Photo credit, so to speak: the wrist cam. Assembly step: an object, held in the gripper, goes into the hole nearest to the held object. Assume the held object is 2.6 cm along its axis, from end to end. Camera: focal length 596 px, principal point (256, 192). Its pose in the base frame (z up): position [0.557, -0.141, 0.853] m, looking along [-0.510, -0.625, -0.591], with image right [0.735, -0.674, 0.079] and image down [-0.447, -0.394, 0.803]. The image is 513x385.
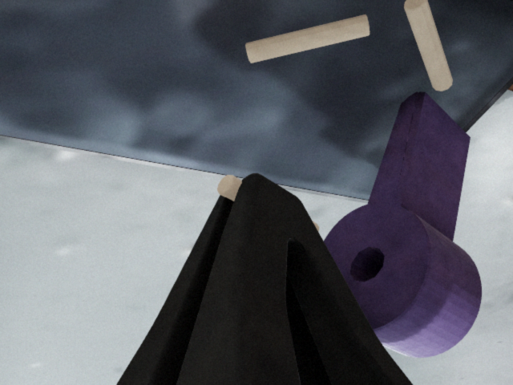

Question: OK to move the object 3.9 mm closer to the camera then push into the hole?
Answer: Yes. It's already straight, so go ahead.
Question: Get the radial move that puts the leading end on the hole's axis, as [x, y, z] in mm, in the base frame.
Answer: [2.5, 0.0, 3.0]
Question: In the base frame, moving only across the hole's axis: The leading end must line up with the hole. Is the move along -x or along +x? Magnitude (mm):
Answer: +x, 2.5 mm
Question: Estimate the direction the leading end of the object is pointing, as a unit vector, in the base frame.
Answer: [0.02, -1.00, 0.00]
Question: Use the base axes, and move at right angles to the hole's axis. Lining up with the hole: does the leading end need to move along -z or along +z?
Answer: +z
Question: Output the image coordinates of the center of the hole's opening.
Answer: (367, 264)
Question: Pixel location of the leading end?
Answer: (311, 232)
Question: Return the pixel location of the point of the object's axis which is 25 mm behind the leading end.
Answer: (229, 186)
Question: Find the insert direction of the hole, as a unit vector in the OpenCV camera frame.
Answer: [0.67, 0.39, 0.63]
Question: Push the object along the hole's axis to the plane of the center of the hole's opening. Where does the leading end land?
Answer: (355, 257)
